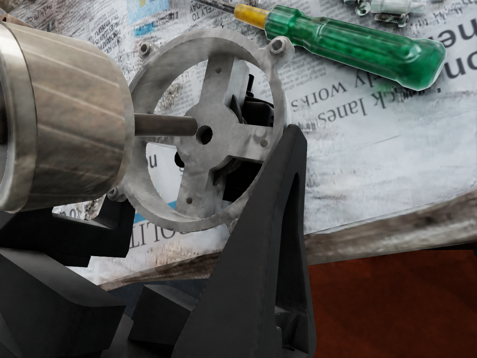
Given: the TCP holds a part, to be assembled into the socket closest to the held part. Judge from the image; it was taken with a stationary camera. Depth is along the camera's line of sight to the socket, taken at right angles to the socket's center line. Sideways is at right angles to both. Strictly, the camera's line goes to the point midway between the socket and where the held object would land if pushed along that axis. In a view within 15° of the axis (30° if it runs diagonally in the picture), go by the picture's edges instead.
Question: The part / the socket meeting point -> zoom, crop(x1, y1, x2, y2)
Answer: crop(130, 70, 240, 180)
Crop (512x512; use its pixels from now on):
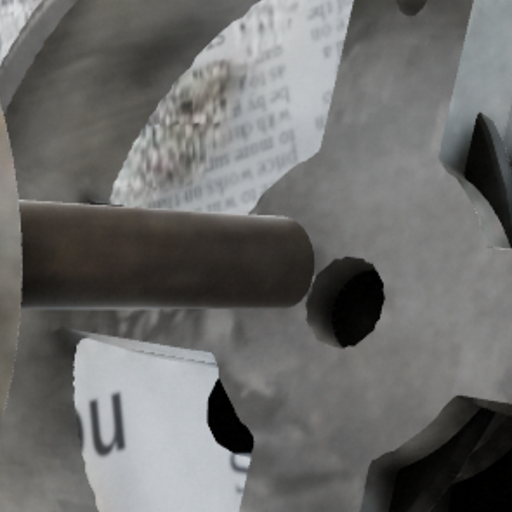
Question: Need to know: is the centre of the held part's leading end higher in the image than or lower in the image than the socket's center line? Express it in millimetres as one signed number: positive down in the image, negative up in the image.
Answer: -0.9
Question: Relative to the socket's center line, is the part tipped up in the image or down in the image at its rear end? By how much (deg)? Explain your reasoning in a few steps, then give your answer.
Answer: Leading end at (282, 263)
20 mm back along its center line: (89, 257)
If it were straight, that would be at (121, 191)
The difference has a component of 74.0 px down in the image
At about 13.42 px/mm, that's 74.0 / 13.42 = 5.5 mm
Its rear end leans asin(5.5 / 20) = 16° that way, so its leading end points up in the image
So: Down, 16 degrees
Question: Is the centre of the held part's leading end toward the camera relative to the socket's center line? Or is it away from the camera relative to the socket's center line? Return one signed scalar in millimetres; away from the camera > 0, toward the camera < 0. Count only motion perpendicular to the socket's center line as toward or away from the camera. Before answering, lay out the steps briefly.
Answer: Leading end at (282, 263), socket at (344, 302)
Gap along the axis ≈ 7.9 mm
Pushed straight in, it lands at (334, 286)
Its miss has a component of 15.8 px away from the camera
Scale that way ≈ 8.96 px/mm
Offset = 15.8 / 8.96 = 1.8 mm
So: +1.8
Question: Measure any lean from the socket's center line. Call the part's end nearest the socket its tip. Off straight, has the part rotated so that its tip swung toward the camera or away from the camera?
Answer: Toward the camera
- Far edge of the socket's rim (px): (311, 287)
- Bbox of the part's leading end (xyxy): [250, 216, 314, 308]
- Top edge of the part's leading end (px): (291, 218)
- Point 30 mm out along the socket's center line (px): (113, 201)
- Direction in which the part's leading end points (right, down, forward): [0.61, -0.10, 0.78]
